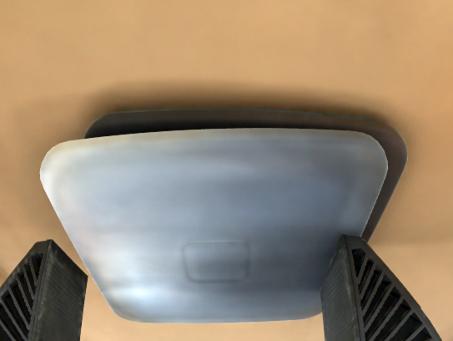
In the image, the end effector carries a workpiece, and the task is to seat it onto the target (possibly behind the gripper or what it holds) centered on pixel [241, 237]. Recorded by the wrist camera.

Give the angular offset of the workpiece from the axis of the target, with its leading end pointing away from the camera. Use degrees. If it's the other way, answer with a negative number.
4
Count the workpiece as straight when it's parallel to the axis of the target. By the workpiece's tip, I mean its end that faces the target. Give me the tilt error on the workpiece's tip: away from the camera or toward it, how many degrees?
Away from the camera, 4°
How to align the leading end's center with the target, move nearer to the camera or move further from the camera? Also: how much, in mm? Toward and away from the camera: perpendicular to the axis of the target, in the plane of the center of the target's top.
0 mm
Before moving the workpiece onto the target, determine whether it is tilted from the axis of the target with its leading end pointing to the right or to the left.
left
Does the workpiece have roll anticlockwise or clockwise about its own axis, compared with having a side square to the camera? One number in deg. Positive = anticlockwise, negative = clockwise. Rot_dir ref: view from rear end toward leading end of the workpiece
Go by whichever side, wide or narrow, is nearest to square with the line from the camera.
2
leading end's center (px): (216, 253)
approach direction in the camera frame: [0.10, -0.80, 0.59]
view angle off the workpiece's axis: 53 deg
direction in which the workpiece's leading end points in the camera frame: [0.00, -0.77, 0.64]
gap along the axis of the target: 6 mm
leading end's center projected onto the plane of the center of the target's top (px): (218, 234)
